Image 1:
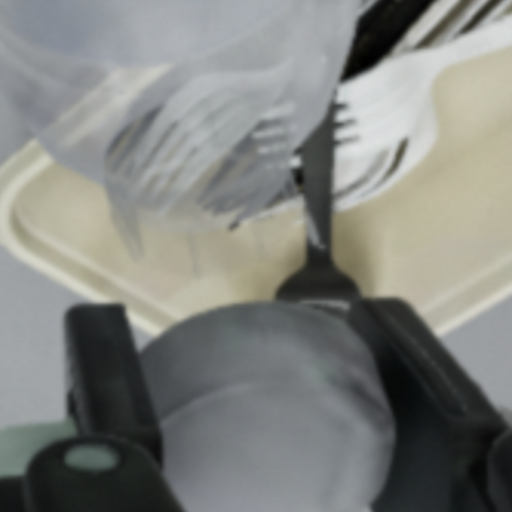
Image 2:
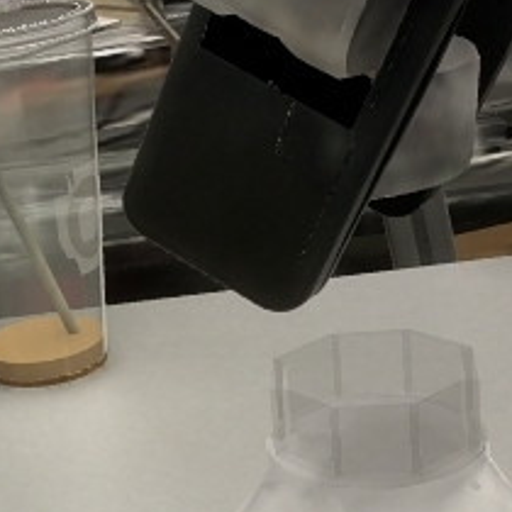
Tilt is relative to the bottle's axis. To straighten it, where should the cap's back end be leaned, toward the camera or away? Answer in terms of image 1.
It should be leaned away from the camera.
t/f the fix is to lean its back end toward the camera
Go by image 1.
false
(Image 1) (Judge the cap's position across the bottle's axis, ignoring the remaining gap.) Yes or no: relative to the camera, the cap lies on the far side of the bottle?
Yes
